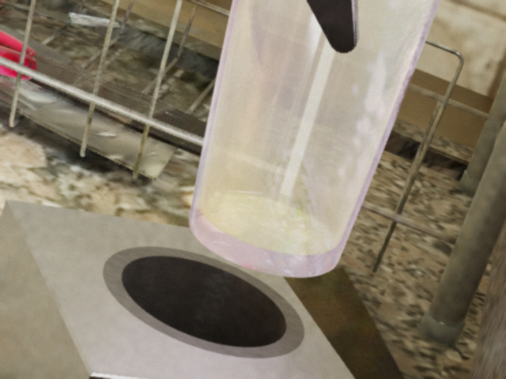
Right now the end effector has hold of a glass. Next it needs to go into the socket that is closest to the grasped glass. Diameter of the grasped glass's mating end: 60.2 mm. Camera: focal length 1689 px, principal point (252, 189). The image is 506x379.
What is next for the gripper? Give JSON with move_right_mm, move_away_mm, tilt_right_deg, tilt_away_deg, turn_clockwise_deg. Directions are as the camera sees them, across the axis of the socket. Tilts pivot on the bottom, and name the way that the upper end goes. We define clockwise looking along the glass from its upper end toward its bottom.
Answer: {"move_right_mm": -12.2, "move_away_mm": -7.4, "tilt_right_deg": 4, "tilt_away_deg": 0, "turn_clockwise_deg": 0}
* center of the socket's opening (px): (204, 300)
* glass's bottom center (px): (262, 243)
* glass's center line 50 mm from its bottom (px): (300, 114)
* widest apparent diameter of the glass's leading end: 153 px
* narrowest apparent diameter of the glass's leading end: 57 px
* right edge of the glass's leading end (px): (336, 266)
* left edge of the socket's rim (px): (123, 269)
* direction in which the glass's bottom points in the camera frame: [-0.26, 0.90, 0.34]
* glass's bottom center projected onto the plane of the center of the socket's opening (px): (239, 303)
